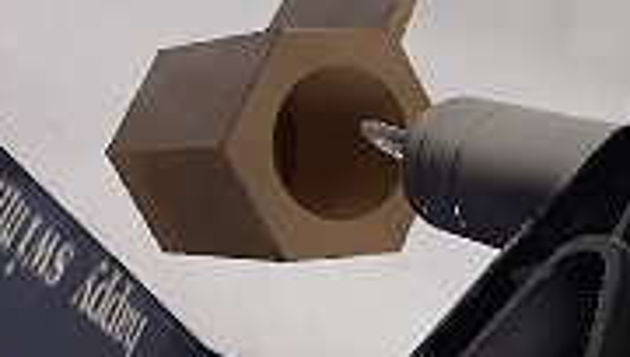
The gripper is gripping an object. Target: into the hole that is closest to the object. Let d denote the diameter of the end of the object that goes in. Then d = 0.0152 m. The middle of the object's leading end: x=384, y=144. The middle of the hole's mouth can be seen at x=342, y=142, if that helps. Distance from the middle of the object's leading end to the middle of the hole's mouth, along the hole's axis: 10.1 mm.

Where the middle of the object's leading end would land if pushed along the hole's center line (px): x=342, y=146
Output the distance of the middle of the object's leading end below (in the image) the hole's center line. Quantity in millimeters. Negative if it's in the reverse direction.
0.5
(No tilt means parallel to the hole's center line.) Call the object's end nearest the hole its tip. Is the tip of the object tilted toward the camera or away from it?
away
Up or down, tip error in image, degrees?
Up 8.0°
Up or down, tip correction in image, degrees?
Down 8.0°
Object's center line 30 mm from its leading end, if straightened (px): x=533, y=137
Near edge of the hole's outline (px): x=272, y=145
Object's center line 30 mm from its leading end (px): x=521, y=178
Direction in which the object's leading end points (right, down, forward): [-0.55, -0.04, 0.83]
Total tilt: 8.6 deg
